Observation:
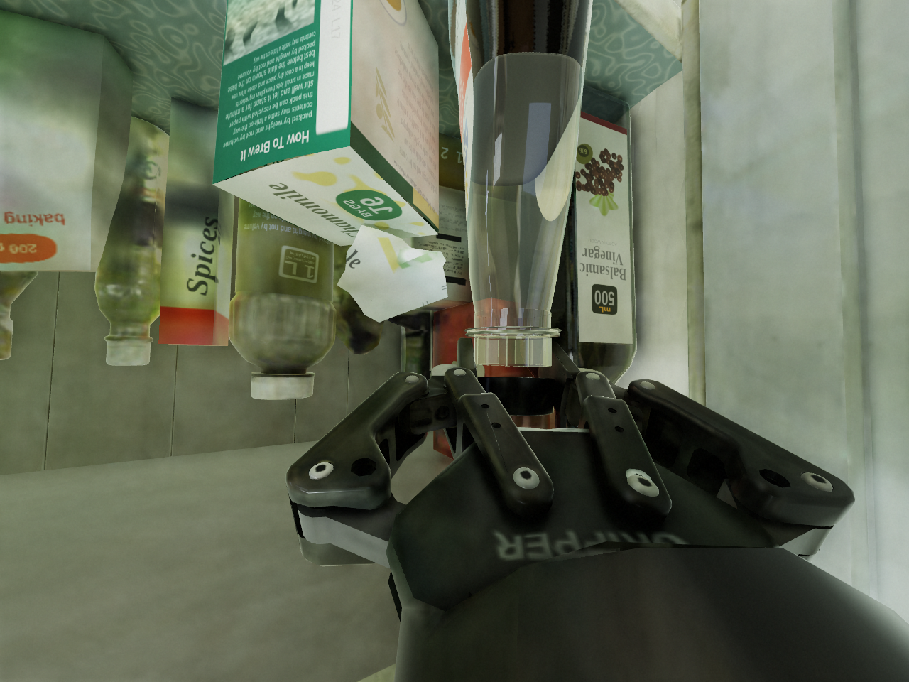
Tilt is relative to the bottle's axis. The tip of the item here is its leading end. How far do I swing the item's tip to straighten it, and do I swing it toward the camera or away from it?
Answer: 4°, toward the camera
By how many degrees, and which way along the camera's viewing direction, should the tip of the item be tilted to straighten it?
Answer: 4° toward the camera
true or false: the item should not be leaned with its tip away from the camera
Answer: true
